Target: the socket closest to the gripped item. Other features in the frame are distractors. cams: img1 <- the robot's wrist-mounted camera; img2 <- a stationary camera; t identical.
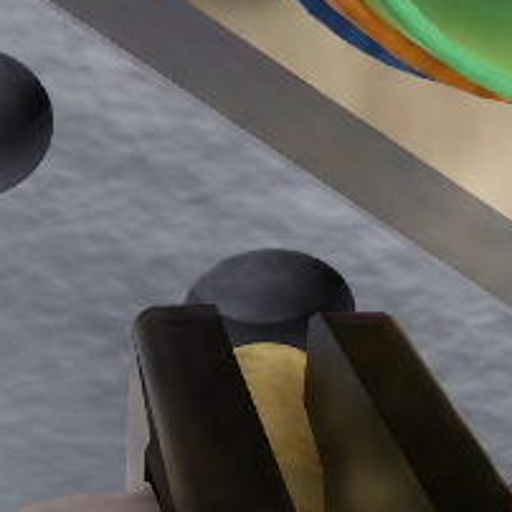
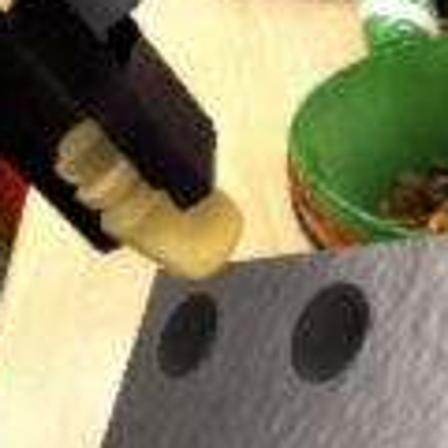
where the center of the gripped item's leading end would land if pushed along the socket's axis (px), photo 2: (309,299)
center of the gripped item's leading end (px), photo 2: (215,243)
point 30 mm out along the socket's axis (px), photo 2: (193,254)
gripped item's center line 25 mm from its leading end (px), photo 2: (93,157)
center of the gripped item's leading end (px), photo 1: (255,400)
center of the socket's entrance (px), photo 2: (328,332)

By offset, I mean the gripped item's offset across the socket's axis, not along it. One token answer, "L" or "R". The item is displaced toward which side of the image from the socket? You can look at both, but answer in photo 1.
L
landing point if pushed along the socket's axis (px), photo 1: (255,247)
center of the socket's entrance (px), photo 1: (267,321)
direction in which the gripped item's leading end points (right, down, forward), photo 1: [0.07, -0.47, 0.88]
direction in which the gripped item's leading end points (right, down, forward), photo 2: [0.72, 0.52, 0.47]

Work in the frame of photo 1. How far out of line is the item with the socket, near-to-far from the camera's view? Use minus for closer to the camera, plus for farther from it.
-9 mm

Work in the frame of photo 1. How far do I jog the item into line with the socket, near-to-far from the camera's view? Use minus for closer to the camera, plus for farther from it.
+9 mm
